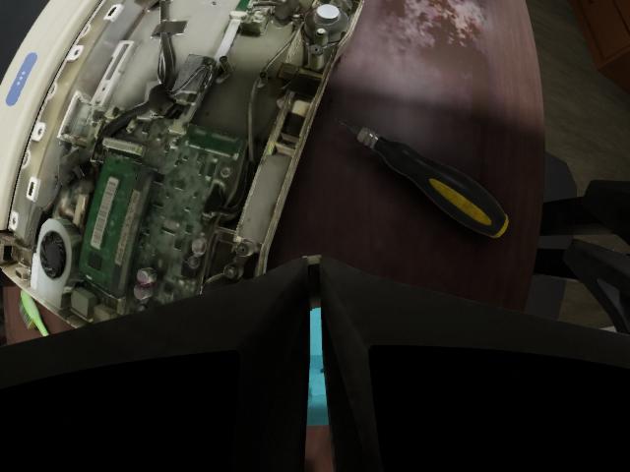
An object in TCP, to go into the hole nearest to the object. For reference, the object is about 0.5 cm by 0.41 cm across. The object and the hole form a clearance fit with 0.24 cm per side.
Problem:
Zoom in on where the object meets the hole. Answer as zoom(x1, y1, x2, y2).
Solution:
zoom(230, 240, 390, 400)
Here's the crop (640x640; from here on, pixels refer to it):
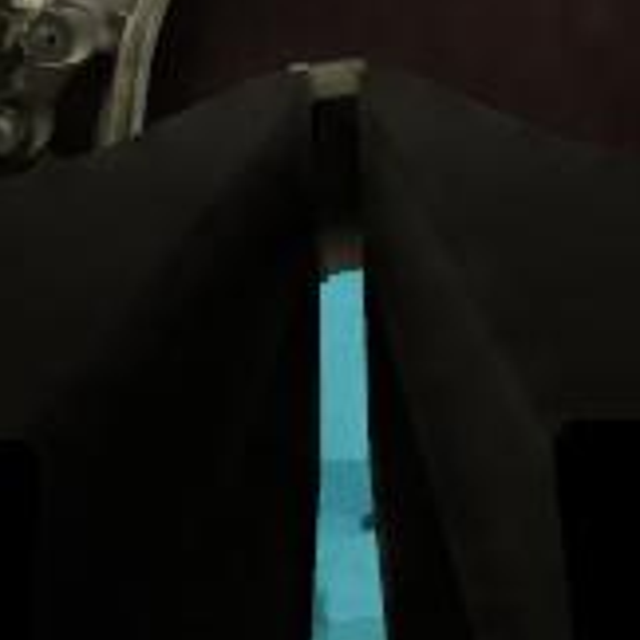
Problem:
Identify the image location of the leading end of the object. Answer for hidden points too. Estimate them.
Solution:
[339, 260]
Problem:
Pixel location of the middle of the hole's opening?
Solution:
[354, 497]
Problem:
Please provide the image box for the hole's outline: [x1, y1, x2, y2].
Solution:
[300, 457, 409, 539]
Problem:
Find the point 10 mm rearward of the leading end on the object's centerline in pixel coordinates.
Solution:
[336, 164]
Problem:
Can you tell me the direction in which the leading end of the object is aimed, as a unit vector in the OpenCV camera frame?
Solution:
[0.02, 0.83, 0.56]
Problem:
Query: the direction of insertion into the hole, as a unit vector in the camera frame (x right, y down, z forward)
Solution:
[0.04, 0.85, 0.53]
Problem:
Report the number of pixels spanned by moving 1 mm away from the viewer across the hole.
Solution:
8.8
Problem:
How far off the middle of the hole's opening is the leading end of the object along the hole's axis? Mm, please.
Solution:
31.1 mm
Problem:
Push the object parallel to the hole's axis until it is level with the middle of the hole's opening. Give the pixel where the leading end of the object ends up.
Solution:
[354, 483]
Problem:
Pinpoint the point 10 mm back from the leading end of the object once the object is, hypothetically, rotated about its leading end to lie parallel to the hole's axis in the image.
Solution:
[333, 160]
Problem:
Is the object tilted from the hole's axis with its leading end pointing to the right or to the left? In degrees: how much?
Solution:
1° left
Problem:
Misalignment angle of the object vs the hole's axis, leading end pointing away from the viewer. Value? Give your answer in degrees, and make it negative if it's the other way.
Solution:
2
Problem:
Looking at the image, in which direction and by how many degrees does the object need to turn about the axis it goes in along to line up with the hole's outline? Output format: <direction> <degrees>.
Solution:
clockwise 11
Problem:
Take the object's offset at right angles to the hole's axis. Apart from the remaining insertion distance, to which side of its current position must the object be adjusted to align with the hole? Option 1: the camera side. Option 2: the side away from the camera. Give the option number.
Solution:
1
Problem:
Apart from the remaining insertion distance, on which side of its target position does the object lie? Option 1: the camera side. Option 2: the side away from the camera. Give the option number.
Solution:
2
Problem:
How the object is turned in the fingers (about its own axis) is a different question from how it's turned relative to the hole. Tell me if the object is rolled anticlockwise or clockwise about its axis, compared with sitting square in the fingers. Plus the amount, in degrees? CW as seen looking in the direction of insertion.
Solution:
12° anticlockwise
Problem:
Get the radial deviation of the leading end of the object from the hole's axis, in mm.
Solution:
1.5
